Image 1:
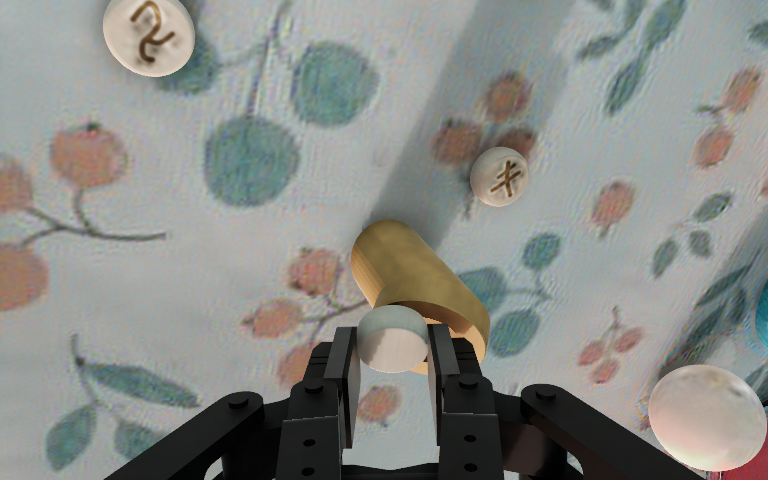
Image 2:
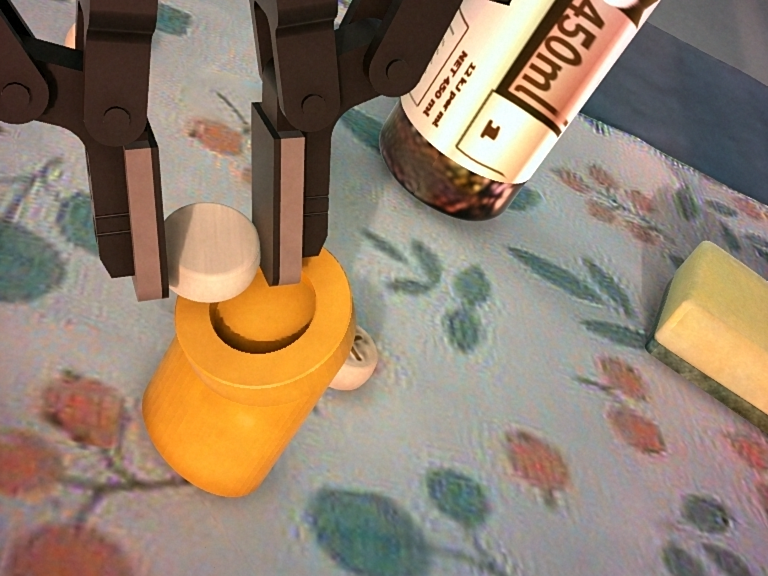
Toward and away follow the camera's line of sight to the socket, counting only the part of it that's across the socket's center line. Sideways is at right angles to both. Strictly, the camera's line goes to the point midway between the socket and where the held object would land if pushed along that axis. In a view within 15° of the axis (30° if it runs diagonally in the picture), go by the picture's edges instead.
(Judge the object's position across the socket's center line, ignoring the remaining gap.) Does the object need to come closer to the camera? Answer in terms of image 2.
Yes.
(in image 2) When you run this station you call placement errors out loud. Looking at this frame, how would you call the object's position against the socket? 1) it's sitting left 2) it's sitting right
1
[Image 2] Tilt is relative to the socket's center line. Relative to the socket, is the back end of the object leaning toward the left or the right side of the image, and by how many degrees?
Toward the right side, 16 degrees
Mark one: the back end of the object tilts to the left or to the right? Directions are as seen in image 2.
right
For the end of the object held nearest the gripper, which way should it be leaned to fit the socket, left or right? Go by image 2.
left
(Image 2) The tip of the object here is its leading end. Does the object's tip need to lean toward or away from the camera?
It needs to lean away from the camera.
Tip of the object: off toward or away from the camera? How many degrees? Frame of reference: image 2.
Toward, 2°
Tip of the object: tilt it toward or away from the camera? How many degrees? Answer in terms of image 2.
Away, 2°
